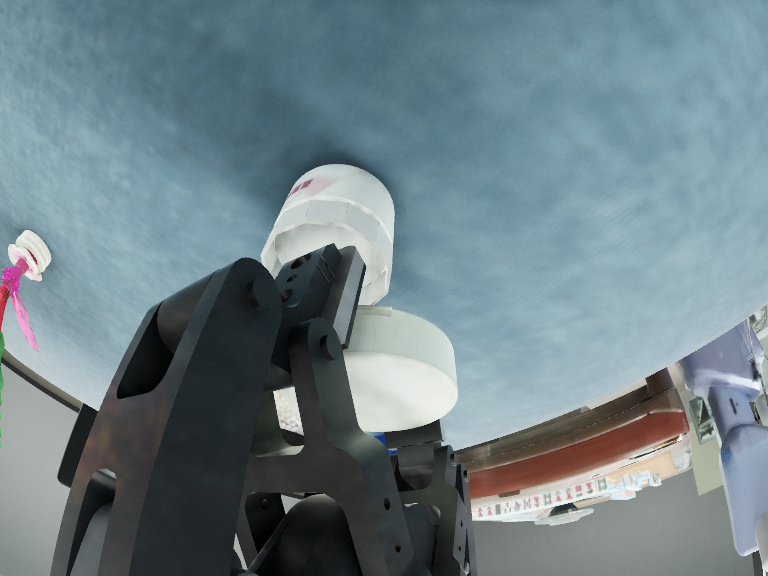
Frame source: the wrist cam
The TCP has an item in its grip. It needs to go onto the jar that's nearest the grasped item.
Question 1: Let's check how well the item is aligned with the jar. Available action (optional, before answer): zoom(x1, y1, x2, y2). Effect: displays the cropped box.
zoom(160, 100, 560, 500)
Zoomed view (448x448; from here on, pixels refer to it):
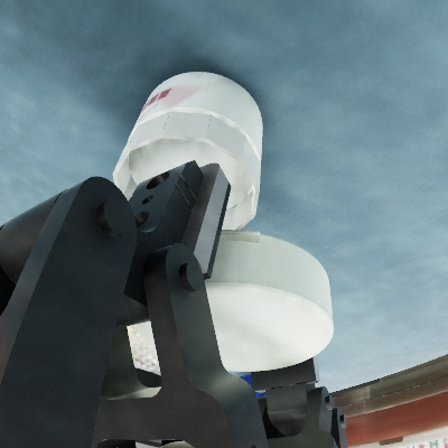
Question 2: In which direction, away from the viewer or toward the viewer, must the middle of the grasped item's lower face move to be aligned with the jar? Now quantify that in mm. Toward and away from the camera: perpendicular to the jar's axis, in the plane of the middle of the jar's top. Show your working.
Leading end at [236, 289], jar at [184, 195]
Gap along the axis ≈ 33.9 mm
Pushed straight on, it lands at [243, 205]
Its miss has a component of 0.6 px away from the viewer
Scale that way ≈ 2.01 px/mm
Offset = 0.6 / 2.01 = 0.3 mm
Answer: Toward, 0.3 mm
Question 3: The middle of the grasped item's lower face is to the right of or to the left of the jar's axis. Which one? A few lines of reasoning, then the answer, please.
Leading end at [236, 289], jar at [184, 195]
Gap along the axis ≈ 33.9 mm
Pushed straight on, it lands at [243, 205]
Its miss has a component of 60.1 px to the right
Scale that way ≈ 2.89 px/mm
Offset = 60.1 / 2.89 = 20.8 mm
Answer: Right
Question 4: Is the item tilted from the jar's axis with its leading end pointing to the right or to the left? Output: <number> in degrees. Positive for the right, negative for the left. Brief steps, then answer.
Leading end at [236, 289]
10 mm back along its center line: [234, 319]
If it were straight, that would be at [233, 319]
The difference has a component of 0.6 px to the right
At about 3.59 px/mm, that's 0.6 / 3.59 = 0.2 mm
Its rear end leans asin(0.2 / 10) = 1° that way, so its leading end points to the left
Answer: -1
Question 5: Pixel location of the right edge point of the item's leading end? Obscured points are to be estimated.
[323, 299]
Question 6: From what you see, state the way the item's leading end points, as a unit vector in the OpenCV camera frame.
[0.03, -0.72, 0.69]
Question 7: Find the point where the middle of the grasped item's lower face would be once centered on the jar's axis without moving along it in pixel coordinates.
[165, 277]
